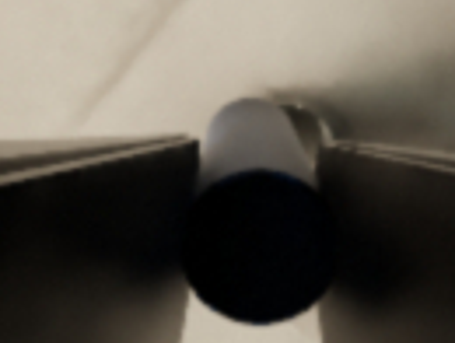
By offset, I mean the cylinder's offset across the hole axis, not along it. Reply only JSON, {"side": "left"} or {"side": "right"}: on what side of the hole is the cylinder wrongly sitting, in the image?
{"side": "left"}

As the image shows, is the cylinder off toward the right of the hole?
No

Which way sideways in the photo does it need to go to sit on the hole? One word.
right

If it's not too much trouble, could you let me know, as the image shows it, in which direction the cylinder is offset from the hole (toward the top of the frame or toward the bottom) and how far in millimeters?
Toward the top of the frame, 2.4 mm

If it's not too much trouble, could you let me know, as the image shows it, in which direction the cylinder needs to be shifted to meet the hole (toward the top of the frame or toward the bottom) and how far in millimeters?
Toward the bottom of the frame, 2.4 mm
